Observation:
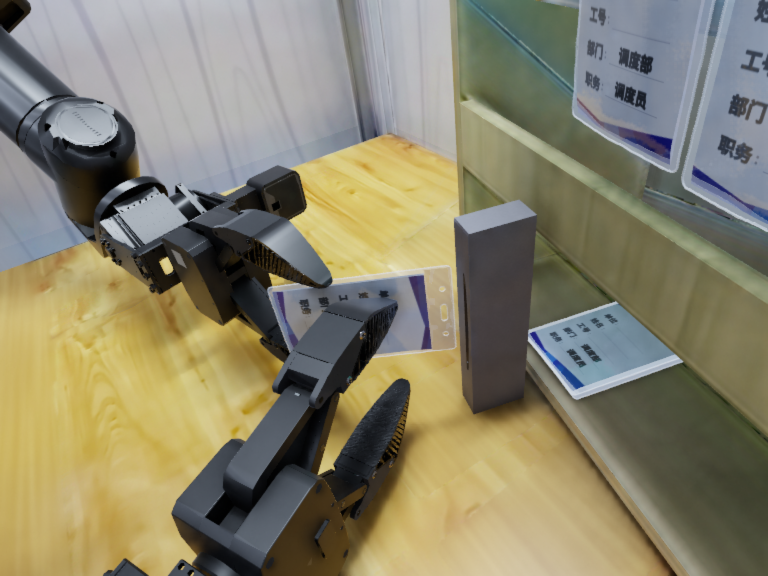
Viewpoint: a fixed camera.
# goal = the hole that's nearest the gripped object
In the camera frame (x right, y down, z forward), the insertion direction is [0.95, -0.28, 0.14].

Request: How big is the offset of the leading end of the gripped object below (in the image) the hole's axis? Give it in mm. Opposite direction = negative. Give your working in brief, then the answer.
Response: Leading end at (454, 310), hole at (466, 327)
Gap along the axis ≈ 8.8 mm
Pushed straight in, it lands at (466, 306)
Its miss has a component of 19.4 px up in the image
Scale that way ≈ 1.48 px/mm
Offset = 19.4 / 1.48 = 13.1 mm
Answer: -13.1

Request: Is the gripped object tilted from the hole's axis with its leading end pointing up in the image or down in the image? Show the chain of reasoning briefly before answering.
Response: Leading end at (454, 310)
50 mm back along its center line: (379, 319)
If it were straight, that would be at (382, 332)
The difference has a component of 14.3 px up in the image
At about 1.52 px/mm, that's 14.3 / 1.52 = 9.4 mm
Its tail end leans asin(9.4 / 50) = 11° that way, so its leading end points down in the image
Answer: Down

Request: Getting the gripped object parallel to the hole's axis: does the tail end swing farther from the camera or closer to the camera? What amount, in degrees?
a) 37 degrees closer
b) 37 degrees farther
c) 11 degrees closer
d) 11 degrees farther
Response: c

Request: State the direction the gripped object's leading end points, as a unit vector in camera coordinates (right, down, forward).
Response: [0.99, -0.12, -0.07]
